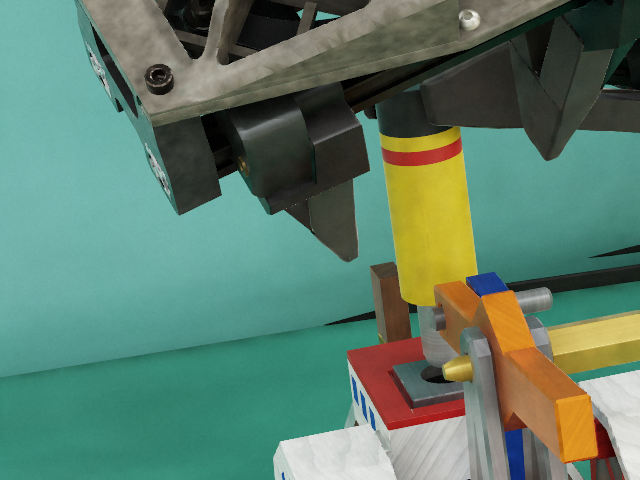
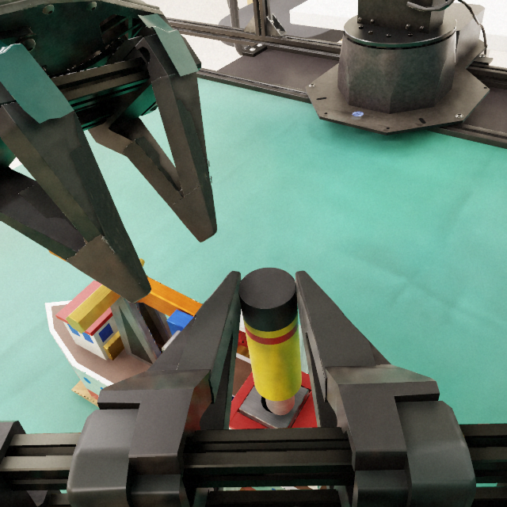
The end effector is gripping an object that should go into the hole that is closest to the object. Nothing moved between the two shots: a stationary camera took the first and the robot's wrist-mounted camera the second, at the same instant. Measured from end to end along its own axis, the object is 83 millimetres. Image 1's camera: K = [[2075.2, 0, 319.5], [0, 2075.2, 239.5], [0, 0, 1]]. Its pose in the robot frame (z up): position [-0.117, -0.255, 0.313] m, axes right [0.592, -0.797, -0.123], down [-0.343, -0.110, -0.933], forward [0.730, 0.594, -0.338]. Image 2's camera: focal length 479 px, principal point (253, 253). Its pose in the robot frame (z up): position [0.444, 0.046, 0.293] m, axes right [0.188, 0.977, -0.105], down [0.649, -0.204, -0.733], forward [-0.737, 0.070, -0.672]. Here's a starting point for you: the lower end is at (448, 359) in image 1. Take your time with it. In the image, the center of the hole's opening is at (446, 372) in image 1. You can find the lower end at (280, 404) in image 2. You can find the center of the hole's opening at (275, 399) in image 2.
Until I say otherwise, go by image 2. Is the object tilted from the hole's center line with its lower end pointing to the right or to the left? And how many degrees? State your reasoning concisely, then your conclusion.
Lower end at (280, 404)
50 mm back along its center line: (273, 341)
If it were straight, that would be at (272, 342)
The difference has a component of 0.8 px to the right
At about 2.37 px/mm, that's 0.8 / 2.37 = 0.3 mm
Its upper end leans asin(0.3 / 50) = 0° that way
=> 0°
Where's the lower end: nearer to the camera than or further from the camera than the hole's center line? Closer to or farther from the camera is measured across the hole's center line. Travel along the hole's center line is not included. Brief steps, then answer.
Image 2: lower end at (280, 404), hole at (275, 399)
Image 1: lower end at (448, 359), hole at (446, 372)
Let g be the gap along the axis, d the offset away from image 2's camera, and s the offset to the right in image 2
s ≈ 2.2 mm
In image 2 it looks -2.5 mm out along the axis: 0.51 g + 0.86 d - 0.01 s = -2.5
In image 1 it looks 3.6 mm out along the axis: 0.91 g - 0.3 d + 0.27 s = 3.6
Solving: g = 2.0 mm, d = -4.0 mm
=> Nearer
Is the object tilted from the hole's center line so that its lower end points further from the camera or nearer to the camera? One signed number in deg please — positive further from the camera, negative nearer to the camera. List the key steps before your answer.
If it were straight, the object would be seen about 30° from end-on
It's seen about 31° from end-on
Its upper end leans 31 - 30 = 1° further from the camera, so its lower end points nearer to the camera
=> -1
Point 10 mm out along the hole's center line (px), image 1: (442, 339)
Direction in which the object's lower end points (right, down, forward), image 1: [0.14, 0.93, 0.34]
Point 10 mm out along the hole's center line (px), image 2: (274, 388)
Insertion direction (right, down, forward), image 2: [0.10, 0.73, 0.67]
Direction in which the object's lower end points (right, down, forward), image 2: [0.10, 0.74, 0.66]
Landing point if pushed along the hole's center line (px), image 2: (281, 406)
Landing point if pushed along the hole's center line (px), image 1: (449, 365)
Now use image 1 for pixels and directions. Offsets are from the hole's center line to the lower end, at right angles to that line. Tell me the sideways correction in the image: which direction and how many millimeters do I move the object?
Left, 1.1 mm
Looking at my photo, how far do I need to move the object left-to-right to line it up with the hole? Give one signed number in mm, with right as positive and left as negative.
-1.1 mm
